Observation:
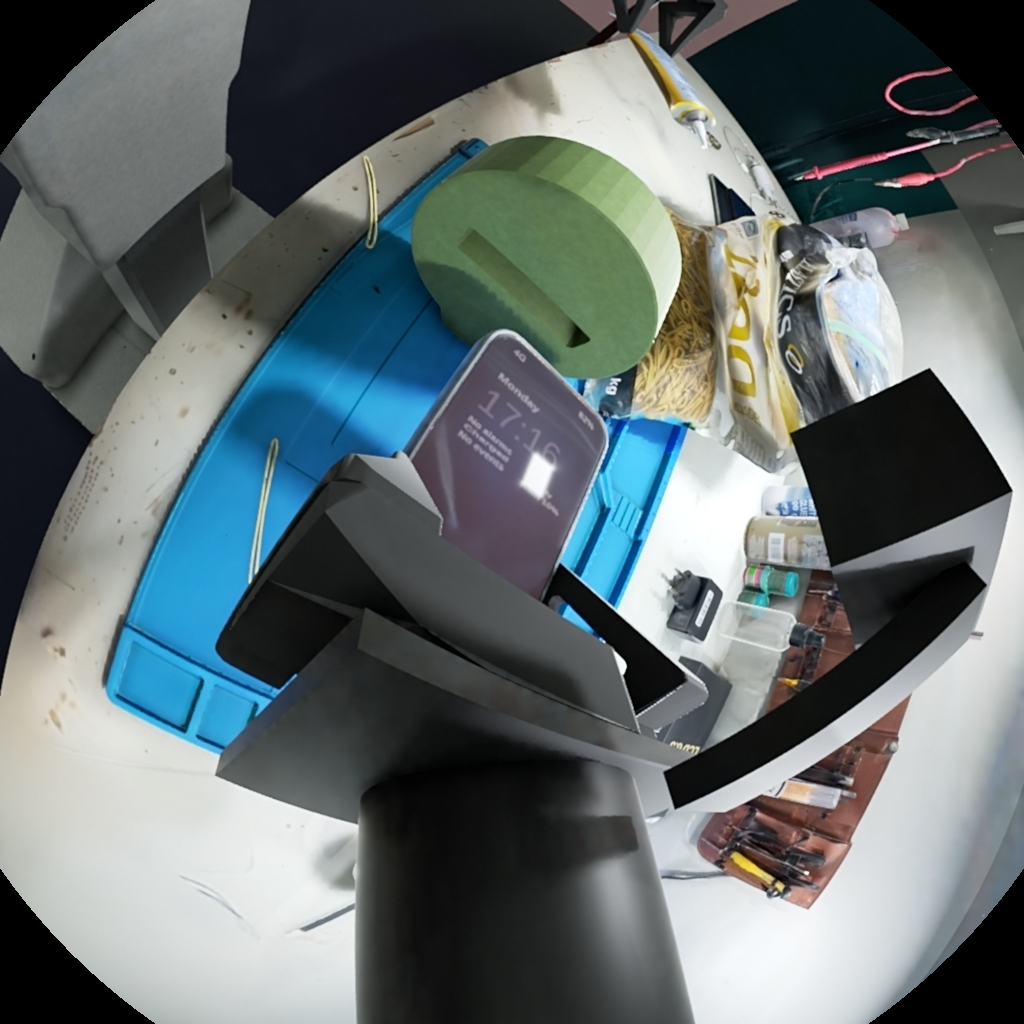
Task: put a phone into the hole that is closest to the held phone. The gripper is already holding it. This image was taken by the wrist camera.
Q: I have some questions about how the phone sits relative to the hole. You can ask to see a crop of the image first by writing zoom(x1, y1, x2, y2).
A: zoom(370, 80, 830, 540)
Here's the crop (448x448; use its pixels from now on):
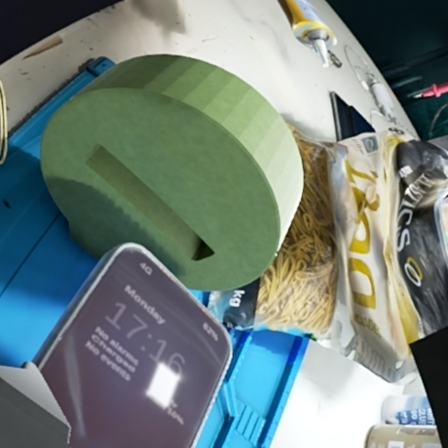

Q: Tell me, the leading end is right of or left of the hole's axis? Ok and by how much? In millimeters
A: 34 mm right

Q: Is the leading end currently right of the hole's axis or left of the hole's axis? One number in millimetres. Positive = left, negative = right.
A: -34

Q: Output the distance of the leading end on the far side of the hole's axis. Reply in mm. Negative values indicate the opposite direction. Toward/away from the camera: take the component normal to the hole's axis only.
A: 1

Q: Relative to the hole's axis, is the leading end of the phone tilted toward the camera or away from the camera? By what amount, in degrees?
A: 7 deg away

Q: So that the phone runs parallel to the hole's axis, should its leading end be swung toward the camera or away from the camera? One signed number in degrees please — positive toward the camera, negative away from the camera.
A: 7

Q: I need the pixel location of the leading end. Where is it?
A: [180, 292]

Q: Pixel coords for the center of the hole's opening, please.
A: [150, 205]

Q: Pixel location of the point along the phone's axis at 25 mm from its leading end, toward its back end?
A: [158, 332]

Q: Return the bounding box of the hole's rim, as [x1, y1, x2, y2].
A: [80, 141, 216, 262]

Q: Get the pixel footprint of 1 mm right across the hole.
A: 2.0

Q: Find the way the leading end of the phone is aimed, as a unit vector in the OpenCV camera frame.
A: [0.42, -0.84, 0.35]

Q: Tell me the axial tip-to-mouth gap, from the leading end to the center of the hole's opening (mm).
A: 34

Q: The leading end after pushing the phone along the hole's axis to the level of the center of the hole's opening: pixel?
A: [208, 242]

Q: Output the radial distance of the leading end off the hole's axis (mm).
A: 34
